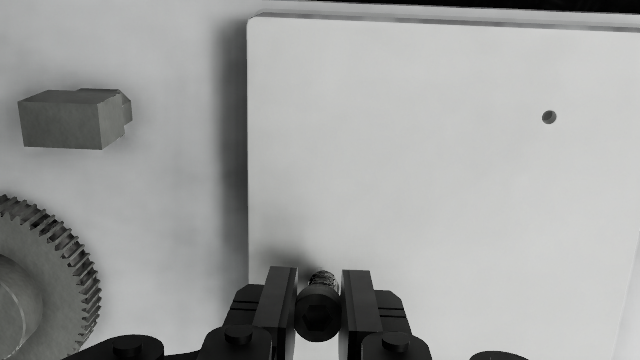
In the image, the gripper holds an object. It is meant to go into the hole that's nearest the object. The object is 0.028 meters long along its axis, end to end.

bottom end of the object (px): (323, 283)
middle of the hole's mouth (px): (323, 288)
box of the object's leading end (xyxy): [309, 270, 337, 297]
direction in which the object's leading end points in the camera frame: [0.06, -0.13, 0.99]
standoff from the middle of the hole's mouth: 1 mm
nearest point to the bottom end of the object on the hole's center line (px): (322, 290)
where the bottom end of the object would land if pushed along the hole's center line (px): (323, 281)

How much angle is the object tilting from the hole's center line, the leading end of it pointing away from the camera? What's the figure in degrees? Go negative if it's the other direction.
12

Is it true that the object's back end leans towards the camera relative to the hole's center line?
yes

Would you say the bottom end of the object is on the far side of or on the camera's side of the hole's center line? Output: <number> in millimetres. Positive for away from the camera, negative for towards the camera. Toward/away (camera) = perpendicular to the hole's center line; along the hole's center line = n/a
-2

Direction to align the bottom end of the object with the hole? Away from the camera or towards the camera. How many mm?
2 mm away
